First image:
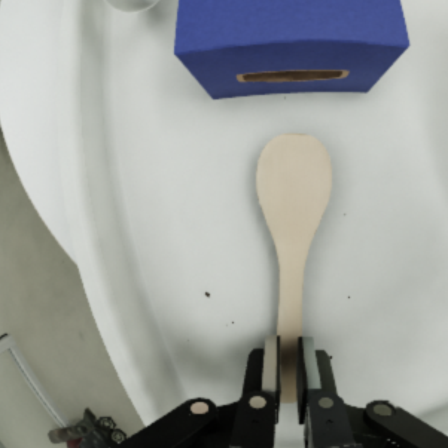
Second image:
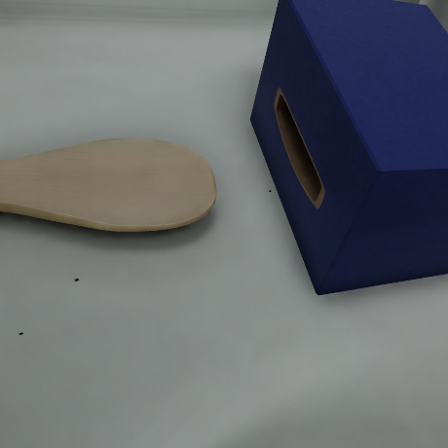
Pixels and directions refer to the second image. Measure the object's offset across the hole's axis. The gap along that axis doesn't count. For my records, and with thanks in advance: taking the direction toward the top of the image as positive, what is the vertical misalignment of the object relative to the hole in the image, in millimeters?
-8.4 mm

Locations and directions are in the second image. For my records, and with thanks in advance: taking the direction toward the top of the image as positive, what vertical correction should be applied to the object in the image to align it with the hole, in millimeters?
+8.4 mm

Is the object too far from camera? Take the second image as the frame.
Yes

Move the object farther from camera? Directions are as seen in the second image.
No

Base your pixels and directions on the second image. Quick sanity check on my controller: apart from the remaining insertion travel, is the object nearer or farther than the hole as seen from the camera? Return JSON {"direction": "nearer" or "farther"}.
{"direction": "farther"}

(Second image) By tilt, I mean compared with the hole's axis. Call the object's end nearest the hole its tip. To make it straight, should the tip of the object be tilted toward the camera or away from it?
The tip should be tilted 5° away from the camera.

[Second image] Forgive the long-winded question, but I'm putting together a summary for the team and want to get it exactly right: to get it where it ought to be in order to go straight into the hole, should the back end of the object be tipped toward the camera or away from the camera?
Toward

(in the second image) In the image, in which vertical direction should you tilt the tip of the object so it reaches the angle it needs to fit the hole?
Up

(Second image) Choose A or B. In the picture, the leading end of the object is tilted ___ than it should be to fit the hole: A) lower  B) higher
A
